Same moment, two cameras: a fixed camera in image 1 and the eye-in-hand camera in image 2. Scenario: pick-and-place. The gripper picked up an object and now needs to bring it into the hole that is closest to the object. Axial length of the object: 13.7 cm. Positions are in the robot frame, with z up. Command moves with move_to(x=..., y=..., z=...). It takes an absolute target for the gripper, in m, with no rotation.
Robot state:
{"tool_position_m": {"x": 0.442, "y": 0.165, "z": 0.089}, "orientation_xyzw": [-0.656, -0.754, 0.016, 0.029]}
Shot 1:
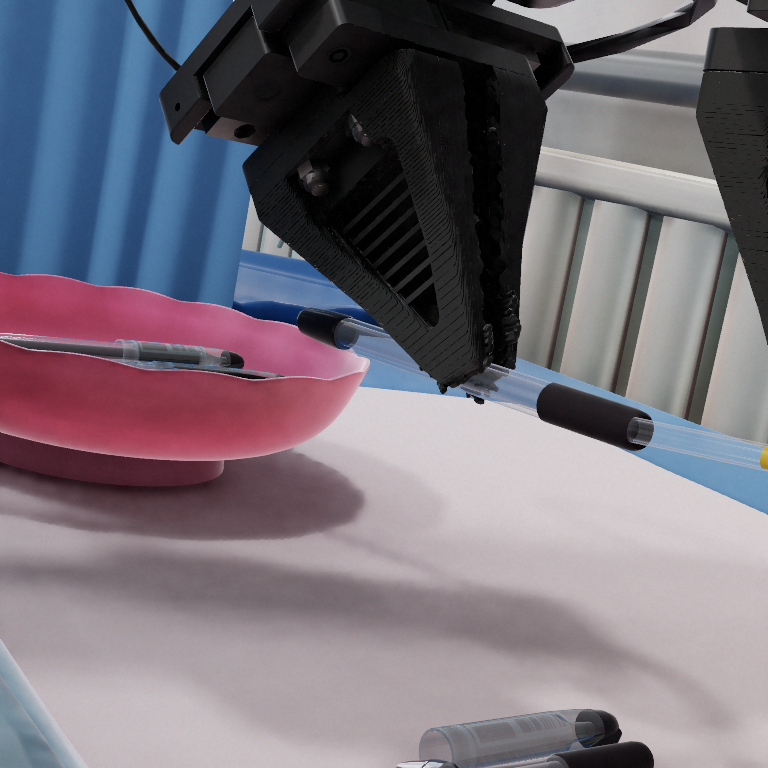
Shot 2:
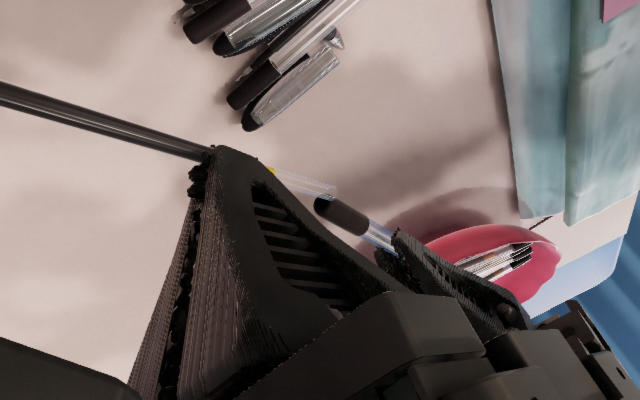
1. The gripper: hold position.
move_to(x=0.442, y=0.165, z=0.089)
